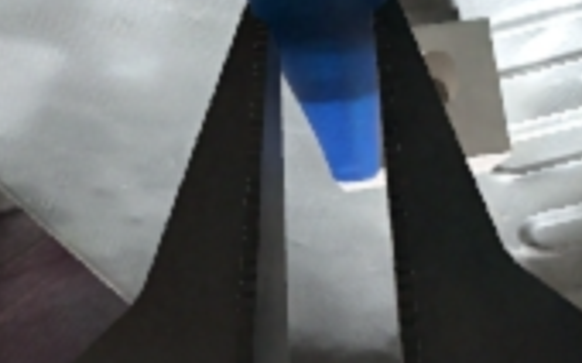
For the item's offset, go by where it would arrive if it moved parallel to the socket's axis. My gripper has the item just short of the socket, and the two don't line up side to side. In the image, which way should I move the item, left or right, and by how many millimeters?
Right, 13 mm
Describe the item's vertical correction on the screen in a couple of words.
Move it up
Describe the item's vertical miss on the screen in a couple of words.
Too far down
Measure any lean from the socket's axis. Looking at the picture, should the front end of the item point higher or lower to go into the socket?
higher
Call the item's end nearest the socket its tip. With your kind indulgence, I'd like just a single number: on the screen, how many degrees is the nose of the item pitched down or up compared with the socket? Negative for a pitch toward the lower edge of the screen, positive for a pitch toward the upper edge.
-7°
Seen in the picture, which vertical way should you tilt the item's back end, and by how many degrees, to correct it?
Down, 7°
